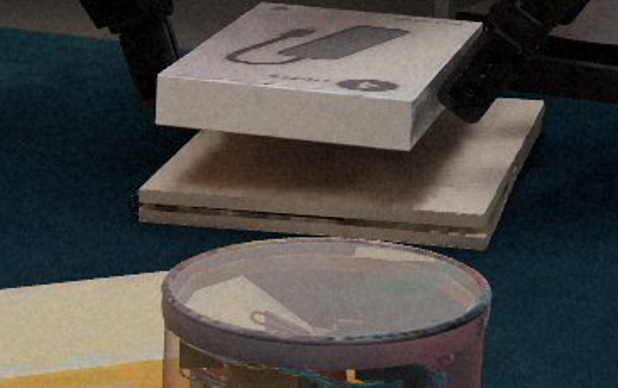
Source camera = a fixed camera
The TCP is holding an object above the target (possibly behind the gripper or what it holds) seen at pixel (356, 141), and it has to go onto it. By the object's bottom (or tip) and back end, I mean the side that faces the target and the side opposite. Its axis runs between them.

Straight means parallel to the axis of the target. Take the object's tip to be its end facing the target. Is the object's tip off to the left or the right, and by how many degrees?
The left, 2°
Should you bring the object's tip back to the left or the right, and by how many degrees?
The right, 2°
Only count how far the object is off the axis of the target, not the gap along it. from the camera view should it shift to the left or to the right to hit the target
to the right
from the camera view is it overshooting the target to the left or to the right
to the left
